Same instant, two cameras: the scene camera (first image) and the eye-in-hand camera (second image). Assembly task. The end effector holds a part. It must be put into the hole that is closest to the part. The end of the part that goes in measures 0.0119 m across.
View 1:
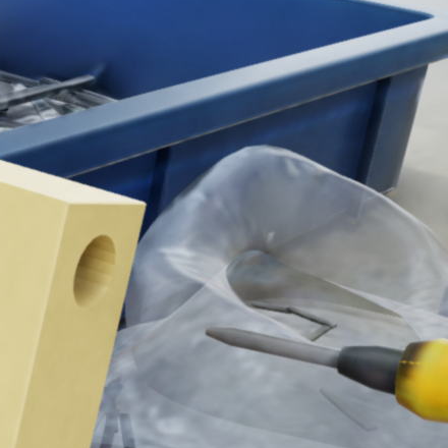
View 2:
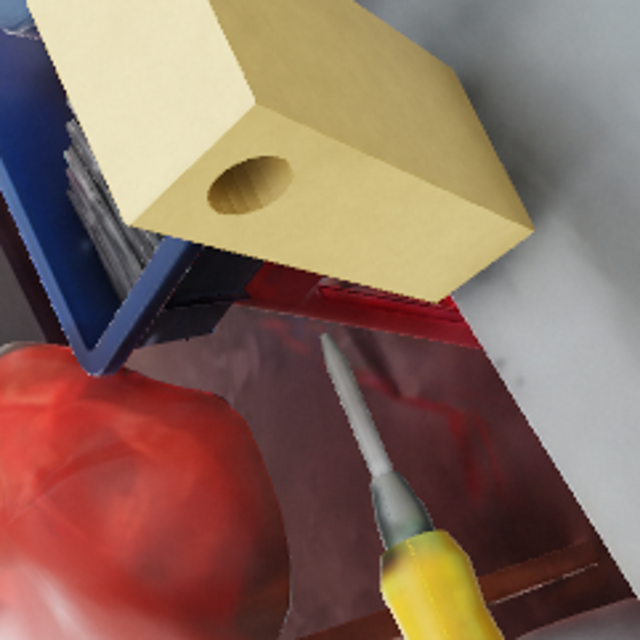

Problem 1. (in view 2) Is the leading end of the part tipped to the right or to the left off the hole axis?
Right

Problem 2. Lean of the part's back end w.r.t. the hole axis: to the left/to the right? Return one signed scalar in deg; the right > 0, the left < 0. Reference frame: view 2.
-2

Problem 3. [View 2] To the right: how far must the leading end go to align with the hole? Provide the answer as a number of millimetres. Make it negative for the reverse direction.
-0.6

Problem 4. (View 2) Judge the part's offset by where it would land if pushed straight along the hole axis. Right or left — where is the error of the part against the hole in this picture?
Right

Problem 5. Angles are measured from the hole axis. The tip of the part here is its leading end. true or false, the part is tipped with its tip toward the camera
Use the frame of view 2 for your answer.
false

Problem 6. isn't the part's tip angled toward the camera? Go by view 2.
no

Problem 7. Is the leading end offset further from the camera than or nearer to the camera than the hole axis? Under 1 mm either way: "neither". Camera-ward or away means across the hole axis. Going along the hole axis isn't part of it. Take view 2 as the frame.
Further
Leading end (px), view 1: [207, 331]
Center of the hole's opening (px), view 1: [94, 271]
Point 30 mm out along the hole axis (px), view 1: [233, 316]
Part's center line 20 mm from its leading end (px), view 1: [309, 352]
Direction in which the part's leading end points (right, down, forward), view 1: [-0.85, -0.18, 0.50]
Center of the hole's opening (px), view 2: [250, 186]
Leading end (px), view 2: [325, 335]
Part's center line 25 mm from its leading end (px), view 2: [382, 471]
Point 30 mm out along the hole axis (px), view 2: [327, 348]
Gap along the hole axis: 26.4 mm
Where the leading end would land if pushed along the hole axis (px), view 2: [260, 197]
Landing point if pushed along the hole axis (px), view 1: [86, 291]
